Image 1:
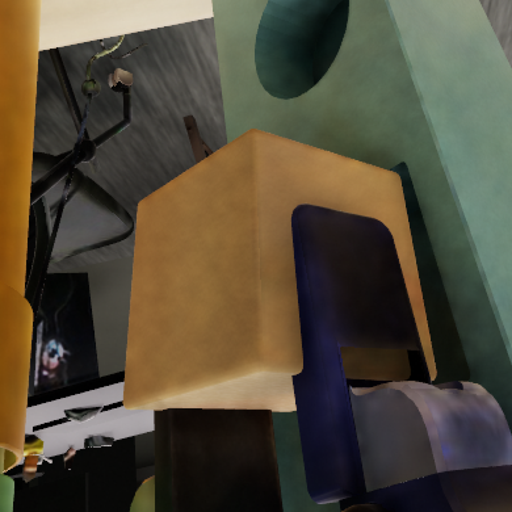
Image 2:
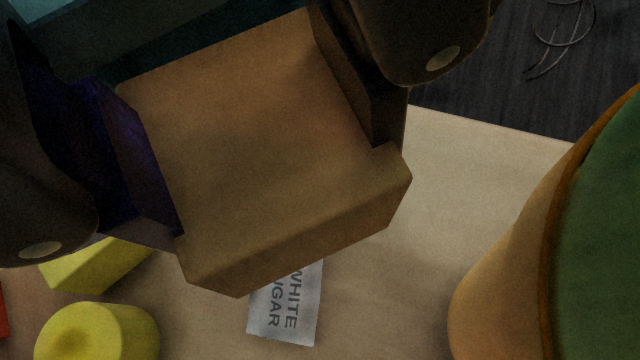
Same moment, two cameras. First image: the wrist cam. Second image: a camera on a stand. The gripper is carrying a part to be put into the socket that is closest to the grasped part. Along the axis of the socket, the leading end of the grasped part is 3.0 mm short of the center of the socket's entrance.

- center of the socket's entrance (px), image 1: (357, 297)
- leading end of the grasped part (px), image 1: (346, 292)
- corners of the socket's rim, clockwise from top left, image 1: (279, 240), (405, 159), (473, 380), (309, 437)
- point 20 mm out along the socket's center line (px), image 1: (278, 290)
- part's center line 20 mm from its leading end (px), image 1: (265, 279)
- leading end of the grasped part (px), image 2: (235, 90)
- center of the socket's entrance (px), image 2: (229, 77)
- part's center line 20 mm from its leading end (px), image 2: (274, 172)
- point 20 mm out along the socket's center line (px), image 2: (268, 156)
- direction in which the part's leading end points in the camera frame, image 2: [-0.43, -0.86, 0.29]
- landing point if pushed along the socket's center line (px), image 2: (230, 79)
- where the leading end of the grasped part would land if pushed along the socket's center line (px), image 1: (357, 293)
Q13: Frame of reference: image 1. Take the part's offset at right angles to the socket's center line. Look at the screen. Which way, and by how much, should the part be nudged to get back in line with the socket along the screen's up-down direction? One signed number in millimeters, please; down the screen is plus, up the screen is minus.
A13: +0.7 mm
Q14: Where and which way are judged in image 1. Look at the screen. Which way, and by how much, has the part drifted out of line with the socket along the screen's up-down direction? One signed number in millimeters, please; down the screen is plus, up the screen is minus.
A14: -0.7 mm
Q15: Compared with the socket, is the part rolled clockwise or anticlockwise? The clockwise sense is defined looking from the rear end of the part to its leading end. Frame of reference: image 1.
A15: clockwise
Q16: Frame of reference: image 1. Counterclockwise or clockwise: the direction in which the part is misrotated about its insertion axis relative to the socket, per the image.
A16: clockwise
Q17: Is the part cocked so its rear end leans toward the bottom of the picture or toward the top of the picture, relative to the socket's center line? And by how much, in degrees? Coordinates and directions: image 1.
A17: 3° up
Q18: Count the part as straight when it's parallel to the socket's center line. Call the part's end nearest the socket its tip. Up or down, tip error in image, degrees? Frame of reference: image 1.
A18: Down 3°
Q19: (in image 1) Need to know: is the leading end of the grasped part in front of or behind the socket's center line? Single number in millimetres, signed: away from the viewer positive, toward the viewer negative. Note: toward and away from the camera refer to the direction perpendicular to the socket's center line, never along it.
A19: 0.2
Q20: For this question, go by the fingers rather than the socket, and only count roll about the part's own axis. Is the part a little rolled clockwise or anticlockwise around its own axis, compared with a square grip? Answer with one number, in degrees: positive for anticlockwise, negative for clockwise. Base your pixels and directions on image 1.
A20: -6
